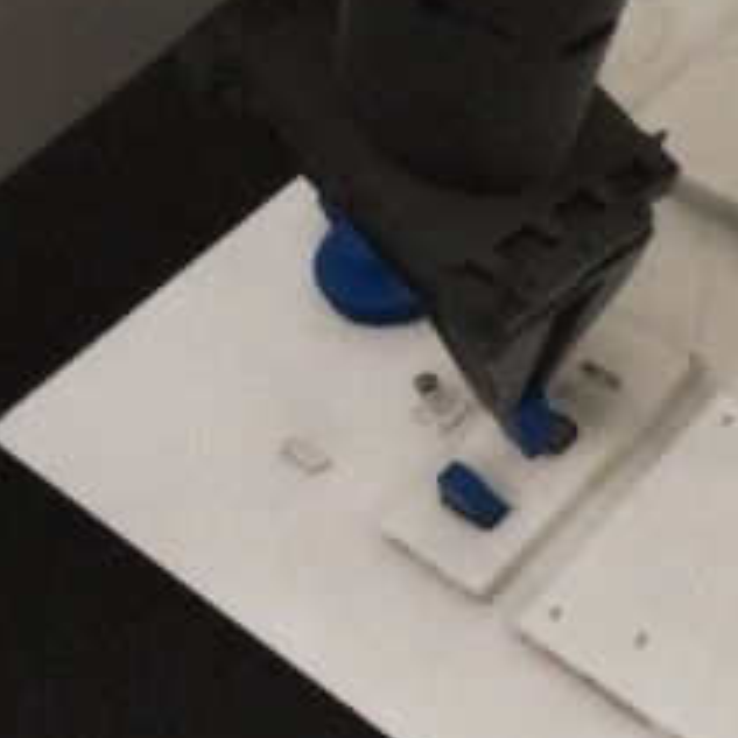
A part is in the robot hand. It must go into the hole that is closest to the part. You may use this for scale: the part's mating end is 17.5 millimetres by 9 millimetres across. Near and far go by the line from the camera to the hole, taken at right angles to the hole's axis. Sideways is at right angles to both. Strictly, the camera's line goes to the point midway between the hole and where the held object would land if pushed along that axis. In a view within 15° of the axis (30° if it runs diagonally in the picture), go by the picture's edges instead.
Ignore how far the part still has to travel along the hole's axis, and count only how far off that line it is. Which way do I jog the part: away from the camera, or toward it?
away
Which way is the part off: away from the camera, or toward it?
toward
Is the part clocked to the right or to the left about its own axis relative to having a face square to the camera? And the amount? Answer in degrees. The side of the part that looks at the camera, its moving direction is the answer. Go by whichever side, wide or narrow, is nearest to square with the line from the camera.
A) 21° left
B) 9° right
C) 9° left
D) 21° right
D
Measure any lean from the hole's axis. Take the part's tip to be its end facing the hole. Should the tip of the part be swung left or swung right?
It should be swung right.
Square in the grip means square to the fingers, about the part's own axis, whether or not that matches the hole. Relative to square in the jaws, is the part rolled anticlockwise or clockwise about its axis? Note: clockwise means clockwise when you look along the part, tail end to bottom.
clockwise
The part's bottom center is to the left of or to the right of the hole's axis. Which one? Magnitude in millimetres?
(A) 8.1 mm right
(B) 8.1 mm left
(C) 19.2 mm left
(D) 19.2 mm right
B
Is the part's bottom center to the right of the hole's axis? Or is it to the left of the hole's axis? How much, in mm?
left, 8.1 mm
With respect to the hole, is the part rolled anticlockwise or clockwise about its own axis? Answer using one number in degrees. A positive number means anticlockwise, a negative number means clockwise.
-15
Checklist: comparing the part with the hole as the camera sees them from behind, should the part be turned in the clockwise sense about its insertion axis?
No
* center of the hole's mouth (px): [547, 428]
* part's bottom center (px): [527, 440]
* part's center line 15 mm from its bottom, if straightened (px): [513, 414]
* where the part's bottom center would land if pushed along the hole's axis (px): [530, 446]
